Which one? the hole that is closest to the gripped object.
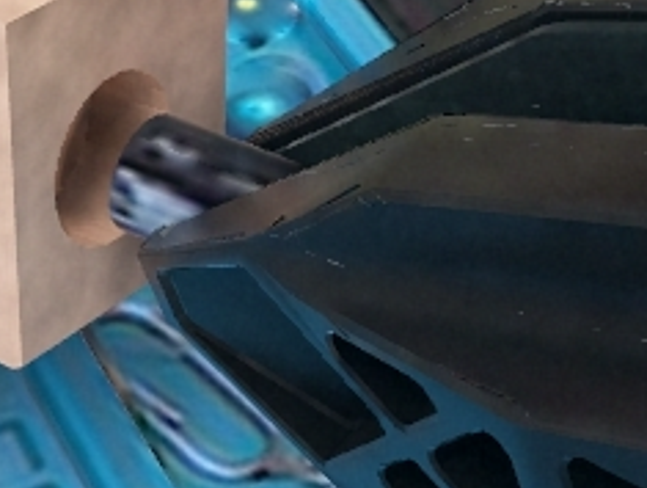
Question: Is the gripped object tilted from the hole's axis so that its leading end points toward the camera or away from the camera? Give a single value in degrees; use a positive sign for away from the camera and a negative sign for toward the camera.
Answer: -4
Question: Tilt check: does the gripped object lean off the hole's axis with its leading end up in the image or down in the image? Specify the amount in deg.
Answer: 3° up
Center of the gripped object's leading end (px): (146, 172)
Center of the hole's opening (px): (113, 159)
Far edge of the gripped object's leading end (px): (175, 181)
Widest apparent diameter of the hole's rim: 185 px
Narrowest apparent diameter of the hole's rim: 102 px
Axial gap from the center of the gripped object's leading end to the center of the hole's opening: 3 mm
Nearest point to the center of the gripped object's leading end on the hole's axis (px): (148, 171)
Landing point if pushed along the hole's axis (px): (112, 161)
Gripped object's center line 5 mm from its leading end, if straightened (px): (205, 192)
